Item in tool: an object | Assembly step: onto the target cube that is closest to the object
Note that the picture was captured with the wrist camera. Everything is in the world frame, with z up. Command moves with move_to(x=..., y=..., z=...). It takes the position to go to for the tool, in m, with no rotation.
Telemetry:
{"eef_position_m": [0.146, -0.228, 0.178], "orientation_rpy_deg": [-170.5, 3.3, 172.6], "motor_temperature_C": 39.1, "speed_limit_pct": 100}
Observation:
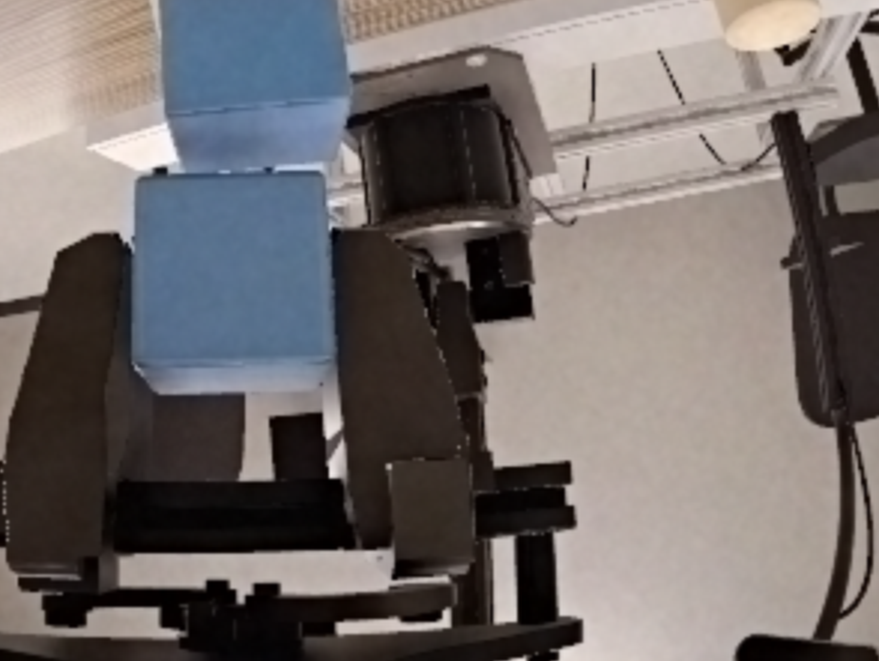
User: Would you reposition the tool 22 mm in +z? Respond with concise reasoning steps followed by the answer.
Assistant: Now at [0.146, -0.228, 0.178]
Move by [0.000, 0.000, 0.022]
x: 0.146 + 0.000 = 0.146
y: -0.228 + 0.000 = -0.228
z: 0.178 + 0.022 = 0.200
=> move_to(x=0.146, y=-0.228, z=0.200)
